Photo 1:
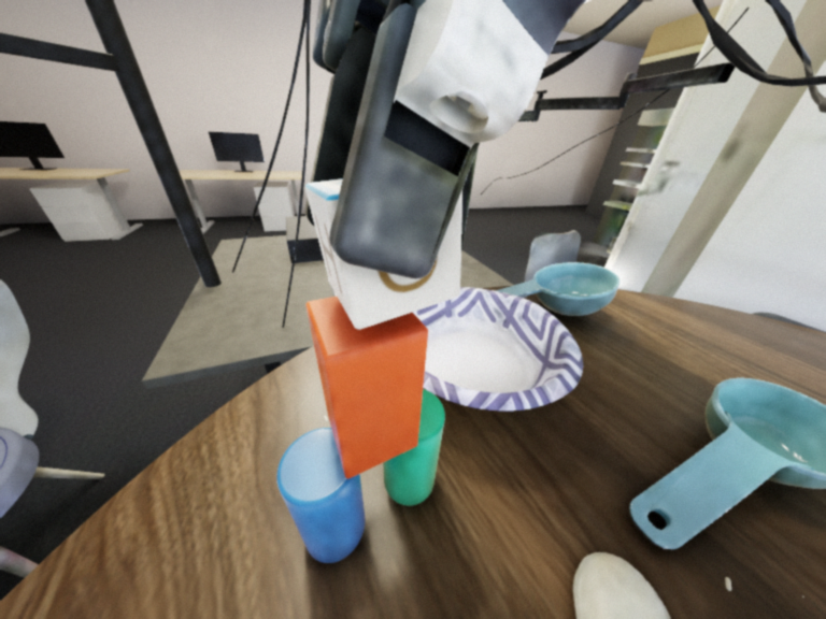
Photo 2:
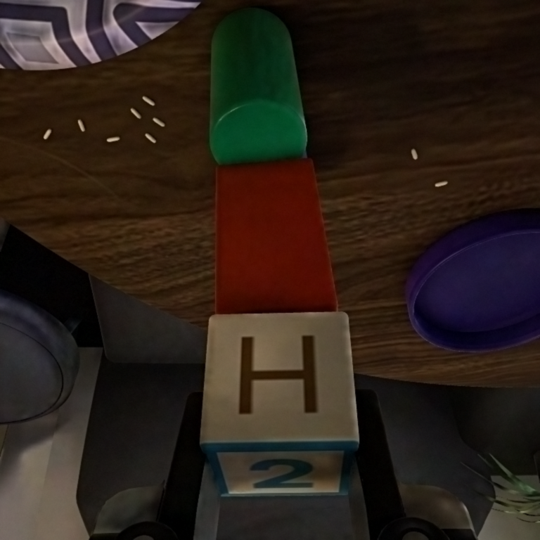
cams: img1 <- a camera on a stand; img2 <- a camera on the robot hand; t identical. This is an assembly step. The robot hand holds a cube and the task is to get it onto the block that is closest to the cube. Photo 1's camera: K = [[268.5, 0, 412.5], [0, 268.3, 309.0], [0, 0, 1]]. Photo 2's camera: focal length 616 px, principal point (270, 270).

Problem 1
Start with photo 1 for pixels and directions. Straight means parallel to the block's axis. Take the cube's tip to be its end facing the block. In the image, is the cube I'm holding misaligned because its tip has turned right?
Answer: Yes

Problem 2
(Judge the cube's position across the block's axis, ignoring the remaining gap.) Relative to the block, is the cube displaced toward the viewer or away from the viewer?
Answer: Away from the viewer

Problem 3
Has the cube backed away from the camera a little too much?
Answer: Yes

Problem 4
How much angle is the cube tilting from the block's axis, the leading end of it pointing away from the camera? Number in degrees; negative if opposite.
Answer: -2

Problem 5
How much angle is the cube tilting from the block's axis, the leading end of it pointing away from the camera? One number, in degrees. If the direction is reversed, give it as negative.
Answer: -2
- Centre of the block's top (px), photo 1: (363, 313)
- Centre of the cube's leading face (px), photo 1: (390, 290)
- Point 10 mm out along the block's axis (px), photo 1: (361, 284)
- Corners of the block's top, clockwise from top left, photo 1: (304, 300), (389, 284), (431, 329), (323, 359)
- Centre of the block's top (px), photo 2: (279, 347)
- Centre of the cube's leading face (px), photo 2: (280, 346)
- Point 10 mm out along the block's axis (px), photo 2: (282, 380)
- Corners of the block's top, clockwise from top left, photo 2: (214, 314), (339, 305), (336, 375), (227, 383)
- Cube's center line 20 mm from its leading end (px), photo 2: (281, 426)
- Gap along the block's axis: 6.2 mm
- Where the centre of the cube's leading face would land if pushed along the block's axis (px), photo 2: (278, 325)
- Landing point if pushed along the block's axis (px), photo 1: (390, 308)

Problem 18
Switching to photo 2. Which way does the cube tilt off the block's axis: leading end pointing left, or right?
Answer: Right

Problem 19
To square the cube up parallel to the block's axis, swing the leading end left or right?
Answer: Left
